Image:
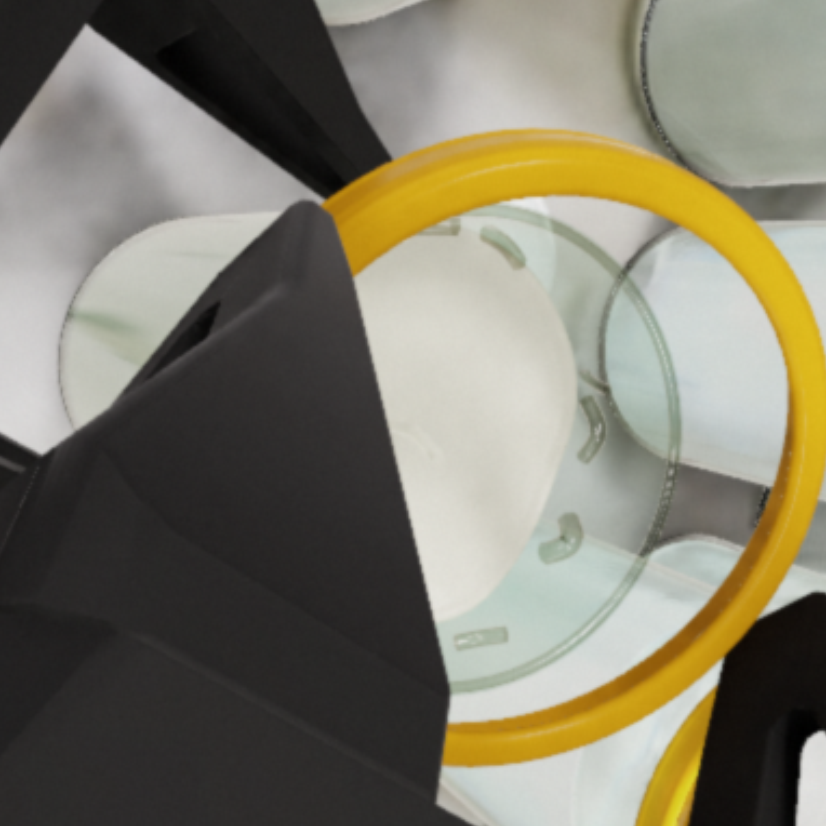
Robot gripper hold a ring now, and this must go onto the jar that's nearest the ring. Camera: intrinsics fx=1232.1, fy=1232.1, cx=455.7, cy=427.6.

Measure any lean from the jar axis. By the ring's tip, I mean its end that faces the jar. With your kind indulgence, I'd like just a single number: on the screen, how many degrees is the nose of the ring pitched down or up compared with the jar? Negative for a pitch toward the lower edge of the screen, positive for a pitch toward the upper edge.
+15°
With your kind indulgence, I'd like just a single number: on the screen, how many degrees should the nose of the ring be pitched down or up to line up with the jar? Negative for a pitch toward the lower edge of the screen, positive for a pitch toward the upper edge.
-15°
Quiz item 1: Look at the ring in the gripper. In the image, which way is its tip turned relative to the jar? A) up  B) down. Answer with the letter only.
A
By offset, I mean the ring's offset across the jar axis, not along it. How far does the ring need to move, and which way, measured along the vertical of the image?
1.0 mm toward the bottom
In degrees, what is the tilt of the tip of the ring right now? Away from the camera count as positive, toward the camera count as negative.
+4°
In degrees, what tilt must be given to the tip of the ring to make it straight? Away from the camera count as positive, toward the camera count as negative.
-4°
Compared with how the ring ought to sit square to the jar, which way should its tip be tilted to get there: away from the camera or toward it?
Toward it
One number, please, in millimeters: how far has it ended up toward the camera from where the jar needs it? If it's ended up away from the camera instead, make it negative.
+10.0 mm
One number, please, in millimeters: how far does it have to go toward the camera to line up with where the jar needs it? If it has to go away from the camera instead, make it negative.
-10.0 mm
